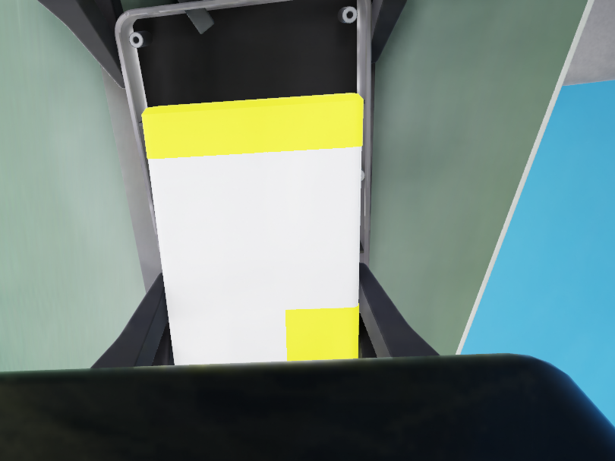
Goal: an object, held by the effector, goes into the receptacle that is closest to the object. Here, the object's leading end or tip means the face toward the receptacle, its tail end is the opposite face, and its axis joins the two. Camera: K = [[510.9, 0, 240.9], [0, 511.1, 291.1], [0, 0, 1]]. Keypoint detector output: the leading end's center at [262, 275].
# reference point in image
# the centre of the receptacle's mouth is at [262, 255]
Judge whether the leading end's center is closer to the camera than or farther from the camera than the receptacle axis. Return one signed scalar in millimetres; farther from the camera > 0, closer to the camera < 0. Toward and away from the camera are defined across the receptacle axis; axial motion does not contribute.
-6.3
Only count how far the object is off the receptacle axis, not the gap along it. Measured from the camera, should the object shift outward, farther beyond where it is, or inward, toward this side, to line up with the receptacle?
Outward
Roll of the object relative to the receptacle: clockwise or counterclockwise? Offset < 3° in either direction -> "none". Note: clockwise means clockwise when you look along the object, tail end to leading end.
none
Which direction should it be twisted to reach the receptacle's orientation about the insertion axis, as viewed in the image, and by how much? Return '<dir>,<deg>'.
counterclockwise,2
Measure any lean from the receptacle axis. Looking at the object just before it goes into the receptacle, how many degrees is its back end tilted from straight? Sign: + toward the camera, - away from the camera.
+6°
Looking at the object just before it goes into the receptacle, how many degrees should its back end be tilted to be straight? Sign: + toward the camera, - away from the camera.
-6°
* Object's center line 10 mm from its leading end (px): [261, 286]
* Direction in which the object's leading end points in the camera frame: [0.07, -0.37, 0.93]
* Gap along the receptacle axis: 29.0 mm
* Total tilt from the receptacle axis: 6°
